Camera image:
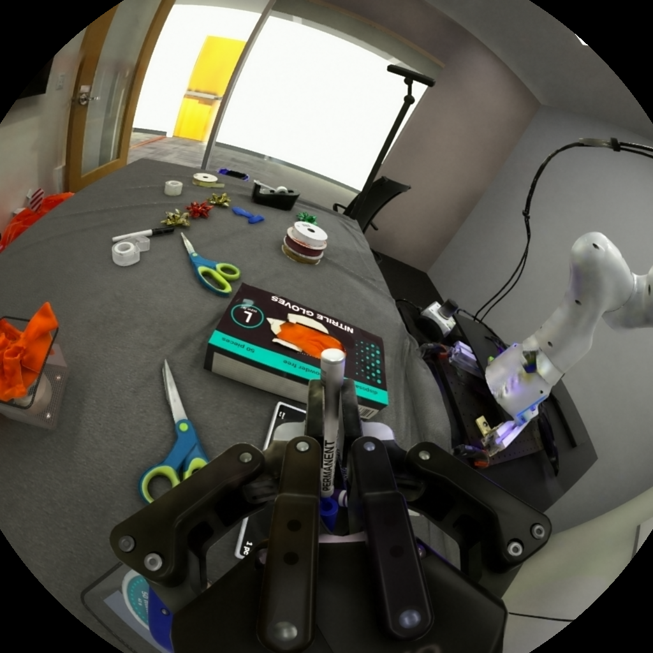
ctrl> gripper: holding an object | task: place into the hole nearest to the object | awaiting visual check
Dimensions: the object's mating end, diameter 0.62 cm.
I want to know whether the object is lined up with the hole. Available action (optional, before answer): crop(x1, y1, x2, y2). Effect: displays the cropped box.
crop(280, 440, 380, 540)
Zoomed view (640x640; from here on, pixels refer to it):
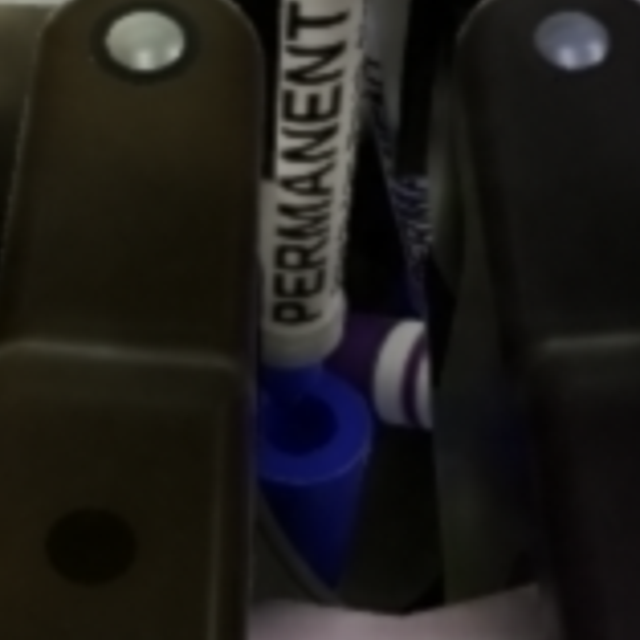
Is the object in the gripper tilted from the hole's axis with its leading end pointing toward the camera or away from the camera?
Away
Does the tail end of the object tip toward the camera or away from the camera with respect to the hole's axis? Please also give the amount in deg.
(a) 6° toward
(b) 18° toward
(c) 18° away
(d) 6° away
a
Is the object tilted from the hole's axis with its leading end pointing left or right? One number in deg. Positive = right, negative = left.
0
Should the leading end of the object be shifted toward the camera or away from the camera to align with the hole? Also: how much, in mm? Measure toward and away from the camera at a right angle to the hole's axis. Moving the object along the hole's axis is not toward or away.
Away, 2.1 mm
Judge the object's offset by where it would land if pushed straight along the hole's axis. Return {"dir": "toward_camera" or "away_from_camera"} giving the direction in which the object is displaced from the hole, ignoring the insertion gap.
{"dir": "toward_camera"}
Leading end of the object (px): (283, 404)
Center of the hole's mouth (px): (297, 423)
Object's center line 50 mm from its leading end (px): (296, 202)
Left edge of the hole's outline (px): (259, 419)
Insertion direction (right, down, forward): [-0.05, 0.93, 0.35]
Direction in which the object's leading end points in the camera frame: [-0.03, 0.89, 0.45]
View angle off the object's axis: 25°
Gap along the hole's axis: 8.1 mm
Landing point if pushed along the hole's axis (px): (280, 434)
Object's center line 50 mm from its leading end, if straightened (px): (304, 164)
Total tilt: 6°
